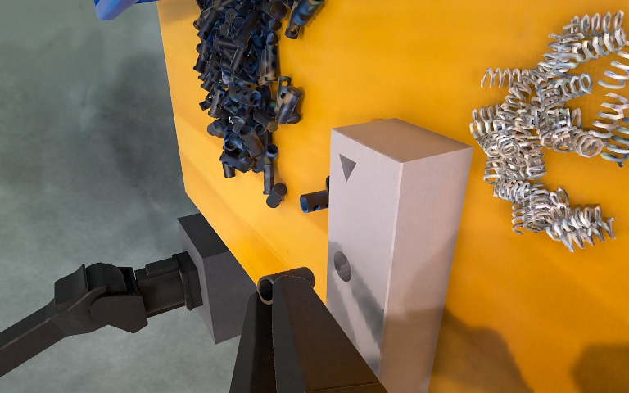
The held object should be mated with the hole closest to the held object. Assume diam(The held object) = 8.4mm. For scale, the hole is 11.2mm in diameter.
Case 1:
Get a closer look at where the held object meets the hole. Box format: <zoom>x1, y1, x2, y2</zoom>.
<zoom>220, 180, 400, 360</zoom>
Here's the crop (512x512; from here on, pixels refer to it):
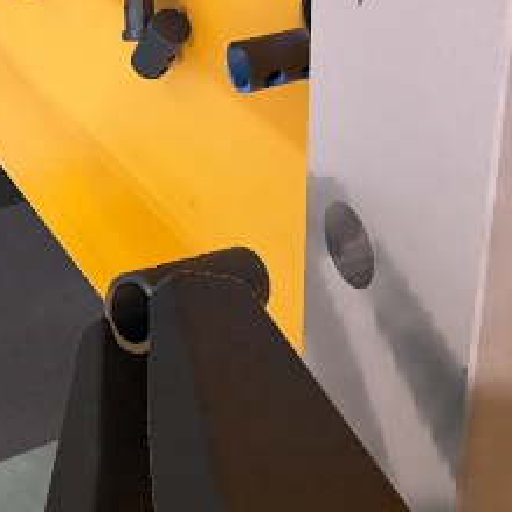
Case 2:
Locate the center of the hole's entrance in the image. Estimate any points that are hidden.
x=348, y=245
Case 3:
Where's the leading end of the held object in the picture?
x=244, y=281
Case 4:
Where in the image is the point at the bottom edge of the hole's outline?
x=363, y=289
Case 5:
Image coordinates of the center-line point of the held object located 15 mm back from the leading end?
x=152, y=307
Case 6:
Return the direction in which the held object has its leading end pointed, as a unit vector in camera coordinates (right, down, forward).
[0.63, -0.03, 0.77]
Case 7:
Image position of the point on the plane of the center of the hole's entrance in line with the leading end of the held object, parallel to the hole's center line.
x=357, y=243
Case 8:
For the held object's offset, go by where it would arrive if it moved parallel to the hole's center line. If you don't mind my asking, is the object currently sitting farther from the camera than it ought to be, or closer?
closer
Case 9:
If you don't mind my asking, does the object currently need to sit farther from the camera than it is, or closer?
farther
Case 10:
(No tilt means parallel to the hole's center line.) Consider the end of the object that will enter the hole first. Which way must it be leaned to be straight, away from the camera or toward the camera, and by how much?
Toward the camera, 25°
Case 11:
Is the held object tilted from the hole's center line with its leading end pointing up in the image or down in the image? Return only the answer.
Down
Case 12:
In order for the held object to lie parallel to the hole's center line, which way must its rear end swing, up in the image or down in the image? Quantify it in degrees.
Down, 2 deg
